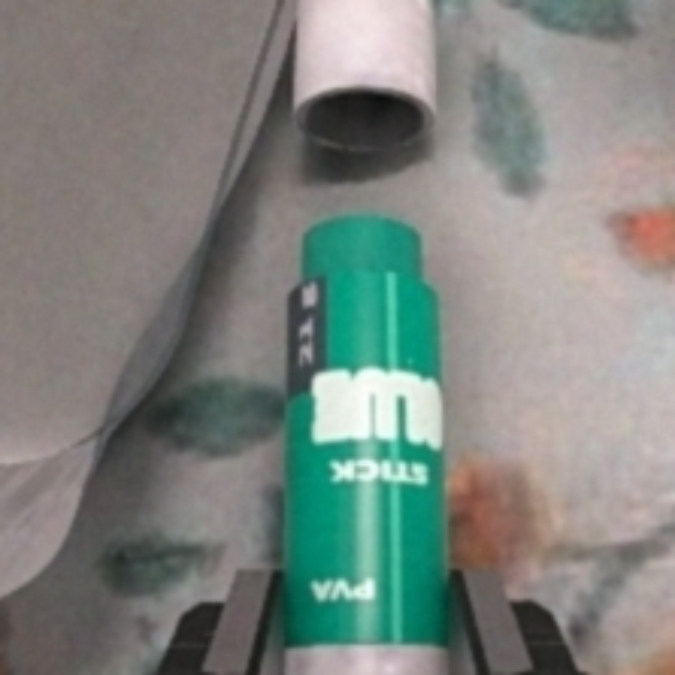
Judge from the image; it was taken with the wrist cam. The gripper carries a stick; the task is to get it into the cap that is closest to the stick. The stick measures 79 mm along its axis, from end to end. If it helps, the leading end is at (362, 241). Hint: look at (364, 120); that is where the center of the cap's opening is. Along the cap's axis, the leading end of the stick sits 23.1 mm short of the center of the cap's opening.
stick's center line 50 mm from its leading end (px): (365, 551)
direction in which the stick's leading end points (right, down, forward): [-0.01, -0.96, 0.27]
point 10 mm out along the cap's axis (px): (363, 173)
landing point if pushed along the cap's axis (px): (363, 114)
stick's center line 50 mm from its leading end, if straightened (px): (357, 554)
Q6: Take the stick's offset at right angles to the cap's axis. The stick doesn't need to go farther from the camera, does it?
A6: Yes, it does.
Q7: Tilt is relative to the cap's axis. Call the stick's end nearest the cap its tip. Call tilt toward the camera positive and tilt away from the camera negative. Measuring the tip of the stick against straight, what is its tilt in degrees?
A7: -4.4°
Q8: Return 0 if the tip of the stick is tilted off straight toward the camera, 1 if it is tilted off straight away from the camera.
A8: 1
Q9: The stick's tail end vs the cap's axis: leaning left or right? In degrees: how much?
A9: right, 1.3°
